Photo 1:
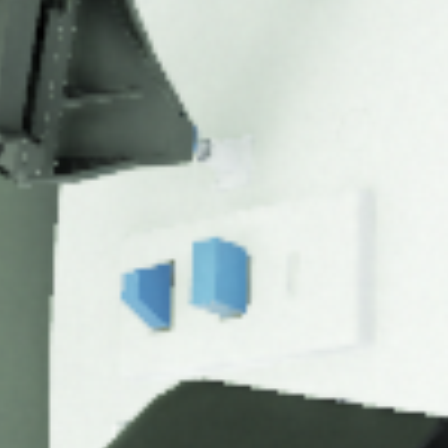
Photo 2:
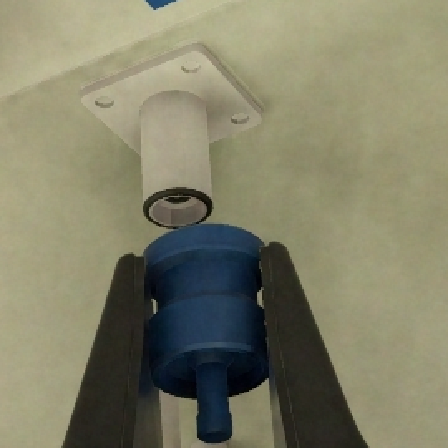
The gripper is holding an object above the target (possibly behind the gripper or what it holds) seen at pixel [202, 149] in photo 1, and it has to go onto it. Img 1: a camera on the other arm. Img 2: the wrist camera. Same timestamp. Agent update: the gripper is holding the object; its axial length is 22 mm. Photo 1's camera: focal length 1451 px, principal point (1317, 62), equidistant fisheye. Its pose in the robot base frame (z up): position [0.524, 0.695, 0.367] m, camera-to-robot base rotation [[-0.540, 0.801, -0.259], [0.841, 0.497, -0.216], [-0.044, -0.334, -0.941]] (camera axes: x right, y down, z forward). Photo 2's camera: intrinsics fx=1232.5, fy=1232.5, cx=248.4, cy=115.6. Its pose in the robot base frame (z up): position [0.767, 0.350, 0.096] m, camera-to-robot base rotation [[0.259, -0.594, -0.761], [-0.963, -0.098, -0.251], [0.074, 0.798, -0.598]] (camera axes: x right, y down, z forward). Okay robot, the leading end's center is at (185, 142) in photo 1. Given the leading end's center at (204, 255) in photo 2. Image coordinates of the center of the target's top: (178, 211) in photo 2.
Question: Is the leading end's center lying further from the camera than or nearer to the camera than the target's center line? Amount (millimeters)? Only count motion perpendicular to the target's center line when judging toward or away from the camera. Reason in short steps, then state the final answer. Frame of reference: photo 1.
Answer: Photo 1: leading end at (185, 142), target at (202, 149)
Photo 2: leading end at (204, 255), target at (178, 211)
Let g be the gap along the axis, d the offset away from photo 1's camera, and s the offset downward in photo 1
s ≈ 0.2 mm
In photo 1 it looks 6.6 mm out along the axis: 0.75 g + 0.66 d = 6.6
In photo 2 it looks 2.7 mm across the axis (right is positive): 1.0 d - 0.07 s = 2.7
Solving: g = 6.4 mm, d = 2.7 mm
Answer: 2.7 mm further

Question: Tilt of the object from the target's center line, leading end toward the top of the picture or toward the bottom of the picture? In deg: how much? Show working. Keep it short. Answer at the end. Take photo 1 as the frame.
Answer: Leading end at (185, 142)
10 mm back along its center line: (165, 134)
If it were straight, that would be at (166, 133)
The difference has a component of 0.6 px toward the bottom of the picture
At about 3.06 px/mm, that's 0.6 / 3.06 = 0.2 mm
Its rear end leans asin(0.2 / 10) = 1° that way, so its leading end points toward the top of the picture
Answer: 1° up

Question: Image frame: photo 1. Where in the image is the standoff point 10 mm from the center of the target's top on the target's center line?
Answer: (183, 141)

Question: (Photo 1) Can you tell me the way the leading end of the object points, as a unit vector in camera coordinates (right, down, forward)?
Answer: [0.05, 0.32, 0.95]

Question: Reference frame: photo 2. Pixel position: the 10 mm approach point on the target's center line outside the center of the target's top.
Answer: (181, 285)

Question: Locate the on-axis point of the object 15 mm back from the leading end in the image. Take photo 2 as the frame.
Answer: (211, 373)

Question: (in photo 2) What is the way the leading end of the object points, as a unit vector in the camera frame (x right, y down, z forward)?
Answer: [-0.08, -0.79, 0.61]

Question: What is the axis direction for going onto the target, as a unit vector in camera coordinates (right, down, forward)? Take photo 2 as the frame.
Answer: [-0.07, -0.80, 0.60]

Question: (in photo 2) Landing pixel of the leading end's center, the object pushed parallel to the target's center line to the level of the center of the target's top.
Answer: (201, 208)

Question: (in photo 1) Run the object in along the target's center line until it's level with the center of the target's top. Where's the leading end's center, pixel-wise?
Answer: (198, 148)
